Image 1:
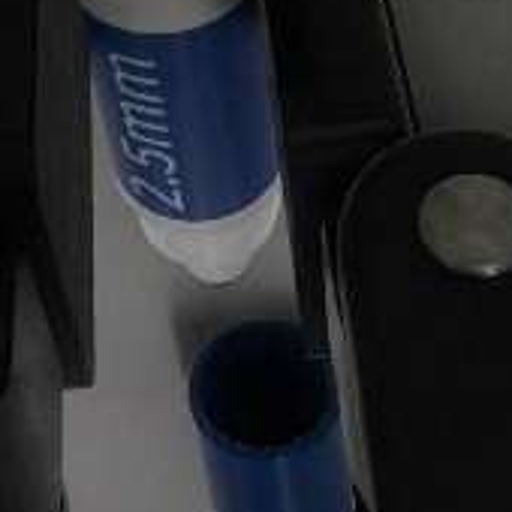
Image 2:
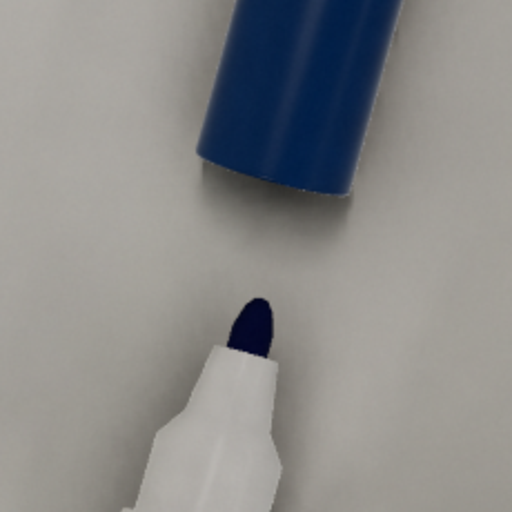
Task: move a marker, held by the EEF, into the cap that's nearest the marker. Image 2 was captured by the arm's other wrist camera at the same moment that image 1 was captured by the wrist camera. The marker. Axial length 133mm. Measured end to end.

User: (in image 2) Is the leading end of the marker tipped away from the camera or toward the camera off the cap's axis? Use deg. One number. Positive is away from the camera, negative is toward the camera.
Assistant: 14
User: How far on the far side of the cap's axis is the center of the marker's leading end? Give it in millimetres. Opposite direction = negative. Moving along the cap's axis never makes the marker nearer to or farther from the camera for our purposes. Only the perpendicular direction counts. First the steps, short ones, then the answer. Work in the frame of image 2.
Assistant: Image 2: leading end at x=262, y=297, cap at x=271, y=174
Image 1: leading end at x=221, y=276, cap at x=265, y=384
Let g be the gap along the axis, d the offset away from image 2's camera, and s the offset to the right in image 2
s ≈ 2.3 mm
In image 2 it looks 12.5 mm out along the axis: 1.0 g - 0.1 d = 12.5
In image 1 it looks 10.4 mm out along the axis: 0.58 g + 0.82 d - 0.02 s = 10.4
Solving: g = 12.9 mm, d = 3.6 mm
Final answer: 3.6
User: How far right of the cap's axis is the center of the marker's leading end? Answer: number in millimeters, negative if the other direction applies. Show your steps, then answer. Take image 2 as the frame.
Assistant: Leading end at x=262, y=297, cap at x=271, y=174
Gap along the axis ≈ 12.9 mm
Pushed straight in, it lands at x=294, y=177
Its miss has a component of 23.1 px right
Scale that way ≈ 9.84 px/mm
Offset = 23.1 / 9.84 = 2.3 mm
Final answer: 2.3
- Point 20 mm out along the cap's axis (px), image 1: x=241, y=254
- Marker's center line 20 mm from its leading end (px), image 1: x=204, y=177
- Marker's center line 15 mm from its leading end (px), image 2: x=221, y=440
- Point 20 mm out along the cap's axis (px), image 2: x=220, y=364
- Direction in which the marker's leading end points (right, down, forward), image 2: [0.27, -0.94, 0.20]
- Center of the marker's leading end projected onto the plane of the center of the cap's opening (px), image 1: x=237, y=358
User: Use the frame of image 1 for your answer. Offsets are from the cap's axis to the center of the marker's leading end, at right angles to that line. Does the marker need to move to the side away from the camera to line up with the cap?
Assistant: No
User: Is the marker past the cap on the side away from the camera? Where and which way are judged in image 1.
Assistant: Yes
